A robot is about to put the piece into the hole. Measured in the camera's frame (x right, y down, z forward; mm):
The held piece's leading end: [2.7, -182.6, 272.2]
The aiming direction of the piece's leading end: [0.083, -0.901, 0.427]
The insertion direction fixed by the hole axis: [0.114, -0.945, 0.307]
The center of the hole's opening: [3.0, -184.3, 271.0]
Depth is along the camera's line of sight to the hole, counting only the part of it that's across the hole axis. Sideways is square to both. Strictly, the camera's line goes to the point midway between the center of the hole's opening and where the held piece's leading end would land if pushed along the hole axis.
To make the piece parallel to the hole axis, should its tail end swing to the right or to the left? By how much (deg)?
left, 0.8°

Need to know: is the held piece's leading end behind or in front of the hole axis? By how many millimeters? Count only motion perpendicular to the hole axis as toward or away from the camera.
behind, 1.7 mm

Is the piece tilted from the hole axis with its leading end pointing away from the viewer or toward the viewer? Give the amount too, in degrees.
away, 7.5°
